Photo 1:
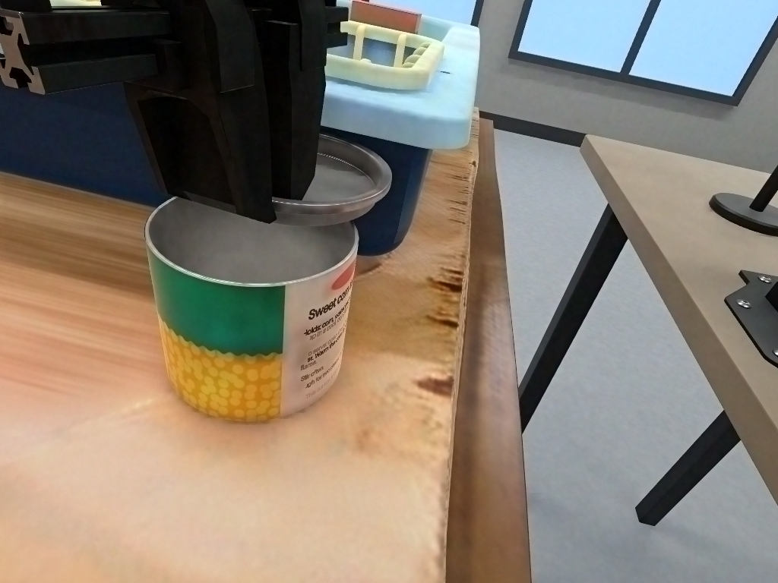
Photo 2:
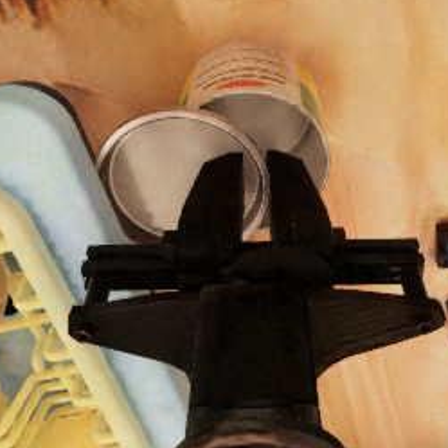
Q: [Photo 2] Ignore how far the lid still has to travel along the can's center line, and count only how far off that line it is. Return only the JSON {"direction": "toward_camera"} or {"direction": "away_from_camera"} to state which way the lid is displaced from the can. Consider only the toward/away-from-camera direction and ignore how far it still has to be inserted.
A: {"direction": "away_from_camera"}
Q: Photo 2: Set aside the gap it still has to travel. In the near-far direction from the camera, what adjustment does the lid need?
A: Move it nearer the camera.
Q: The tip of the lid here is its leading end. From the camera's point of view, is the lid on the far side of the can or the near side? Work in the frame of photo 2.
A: The far side
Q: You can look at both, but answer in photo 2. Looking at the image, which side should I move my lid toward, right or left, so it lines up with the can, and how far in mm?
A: Right, 22.6 mm
